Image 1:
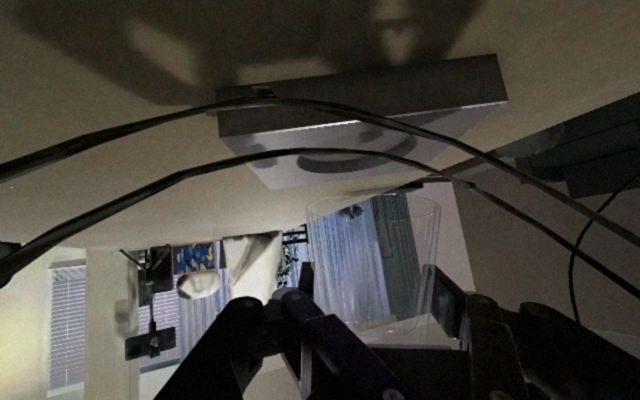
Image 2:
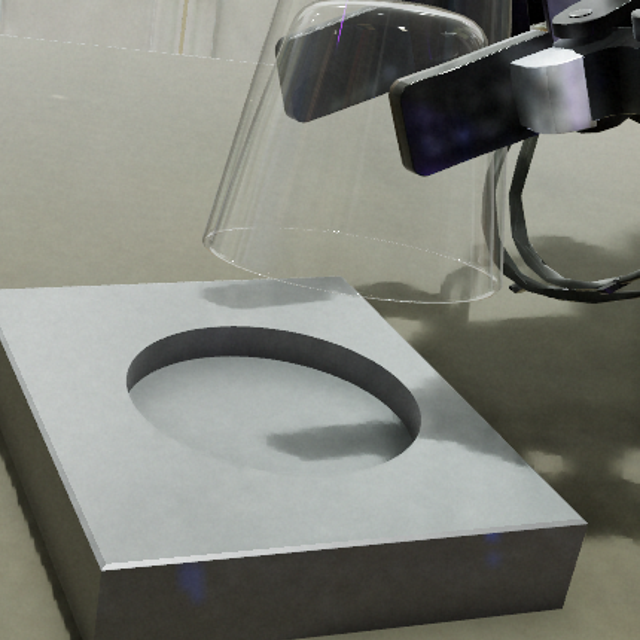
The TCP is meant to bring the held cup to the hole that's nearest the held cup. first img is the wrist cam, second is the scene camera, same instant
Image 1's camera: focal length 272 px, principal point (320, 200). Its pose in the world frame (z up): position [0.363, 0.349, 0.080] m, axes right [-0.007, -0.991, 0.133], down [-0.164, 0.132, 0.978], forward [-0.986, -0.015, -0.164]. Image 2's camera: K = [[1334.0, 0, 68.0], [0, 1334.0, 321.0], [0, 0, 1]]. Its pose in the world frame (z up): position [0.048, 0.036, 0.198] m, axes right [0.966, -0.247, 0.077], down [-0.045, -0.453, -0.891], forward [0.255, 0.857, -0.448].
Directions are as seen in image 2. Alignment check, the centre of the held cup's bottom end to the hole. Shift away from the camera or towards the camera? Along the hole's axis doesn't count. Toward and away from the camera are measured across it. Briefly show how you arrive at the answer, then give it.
Image 2: leading end at (348, 262), hole at (272, 393)
Image 1: leading end at (370, 210), hole at (355, 156)
Let g be the gap along the axis, d the offset away from image 2's camera, and s the offset to the right in image 2
s ≈ 13.5 mm
In image 2 it looks 36.5 mm out along the axis: 0.88 g + 0.48 d - 0.01 s = 36.5
In image 1 it looks 3.2 mm across the axis (right is positive): -0.79 d + 0.61 s = 3.2
Solving: g = 38.2 mm, d = 6.4 mm
So: towards
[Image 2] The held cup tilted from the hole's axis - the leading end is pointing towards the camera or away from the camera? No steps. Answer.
towards
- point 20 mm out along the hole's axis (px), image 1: (360, 185)
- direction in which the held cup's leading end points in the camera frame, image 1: [0.04, -0.97, 0.24]
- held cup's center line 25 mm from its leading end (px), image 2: (365, 165)
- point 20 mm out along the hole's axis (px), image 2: (283, 326)
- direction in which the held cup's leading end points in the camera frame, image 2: [-0.11, 0.95, 0.28]
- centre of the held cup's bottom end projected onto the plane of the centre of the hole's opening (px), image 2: (324, 391)
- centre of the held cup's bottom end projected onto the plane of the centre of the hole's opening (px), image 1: (359, 148)
